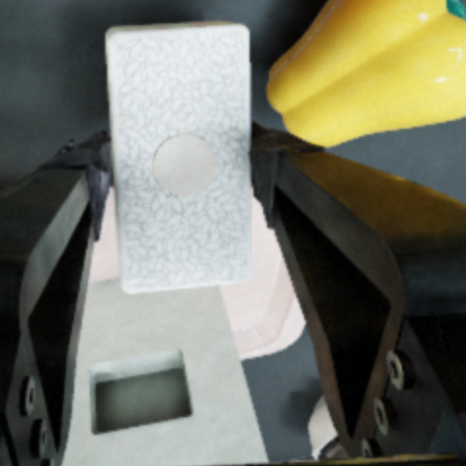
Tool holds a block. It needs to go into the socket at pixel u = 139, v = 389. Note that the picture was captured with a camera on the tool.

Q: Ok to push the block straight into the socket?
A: Not yet. Swing the block's rear end 4° to the left and 26° nearer to the camera, pivoting on its leading end. Shift the block 18.8 mm to the left. Then push it straight in.
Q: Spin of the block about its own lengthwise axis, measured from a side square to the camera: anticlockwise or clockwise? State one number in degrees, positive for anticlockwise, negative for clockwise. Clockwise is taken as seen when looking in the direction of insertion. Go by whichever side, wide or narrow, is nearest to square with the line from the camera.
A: 9
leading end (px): (181, 268)
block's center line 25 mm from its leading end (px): (178, 187)
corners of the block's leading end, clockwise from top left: (119, 254), (229, 243), (252, 283), (124, 298)
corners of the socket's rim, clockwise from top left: (88, 365), (181, 347), (194, 415), (91, 435)
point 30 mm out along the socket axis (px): (131, 350)
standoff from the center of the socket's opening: 72.5 mm
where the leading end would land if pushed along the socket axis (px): (188, 380)
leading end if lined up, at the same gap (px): (117, 278)
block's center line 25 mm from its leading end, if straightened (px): (178, 213)
